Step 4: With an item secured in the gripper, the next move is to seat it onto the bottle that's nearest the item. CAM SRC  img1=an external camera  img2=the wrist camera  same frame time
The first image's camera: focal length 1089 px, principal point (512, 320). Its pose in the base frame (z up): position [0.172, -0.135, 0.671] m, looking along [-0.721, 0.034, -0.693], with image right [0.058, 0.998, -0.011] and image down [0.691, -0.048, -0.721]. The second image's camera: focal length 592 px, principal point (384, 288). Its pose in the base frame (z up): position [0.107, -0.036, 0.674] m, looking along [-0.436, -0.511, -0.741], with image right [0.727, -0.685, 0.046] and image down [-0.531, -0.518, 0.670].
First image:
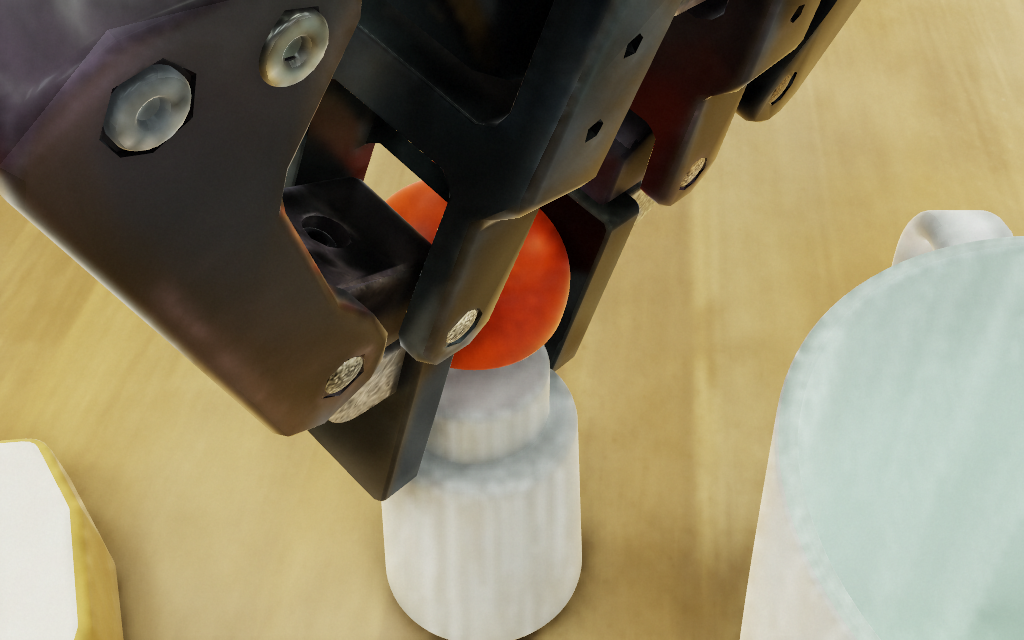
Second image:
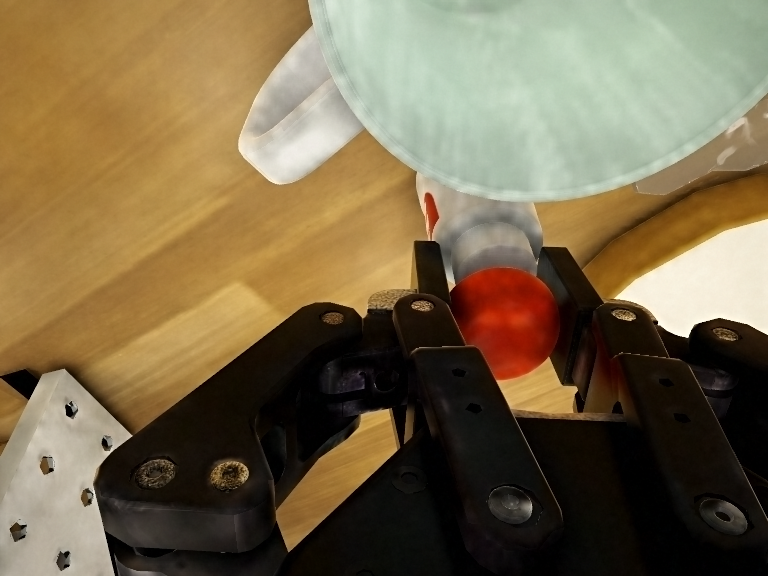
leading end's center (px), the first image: (459, 285)
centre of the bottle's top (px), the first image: (474, 361)
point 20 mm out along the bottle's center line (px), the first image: (469, 256)
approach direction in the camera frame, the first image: [0.01, 0.72, 0.69]
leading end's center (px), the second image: (497, 318)
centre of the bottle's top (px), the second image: (496, 277)
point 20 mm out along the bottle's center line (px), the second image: (511, 332)
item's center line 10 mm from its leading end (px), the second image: (503, 339)
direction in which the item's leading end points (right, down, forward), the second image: [0.01, -0.45, 0.89]
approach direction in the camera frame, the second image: [-0.05, -0.67, 0.74]
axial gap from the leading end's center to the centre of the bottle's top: 0.0118 m
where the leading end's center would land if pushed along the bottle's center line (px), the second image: (489, 287)
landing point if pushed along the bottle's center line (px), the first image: (463, 344)
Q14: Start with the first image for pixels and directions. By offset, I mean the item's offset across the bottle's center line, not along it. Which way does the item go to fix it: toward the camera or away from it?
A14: Toward the camera, 3.6 mm.
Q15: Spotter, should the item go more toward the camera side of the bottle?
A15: Yes
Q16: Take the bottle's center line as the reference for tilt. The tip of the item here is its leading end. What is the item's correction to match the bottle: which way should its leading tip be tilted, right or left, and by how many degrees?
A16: Right, 13 degrees
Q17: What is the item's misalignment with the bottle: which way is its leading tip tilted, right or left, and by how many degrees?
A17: Left, 13 degrees
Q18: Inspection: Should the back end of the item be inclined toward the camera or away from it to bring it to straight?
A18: The back end should be inclined 8° away from the camera.
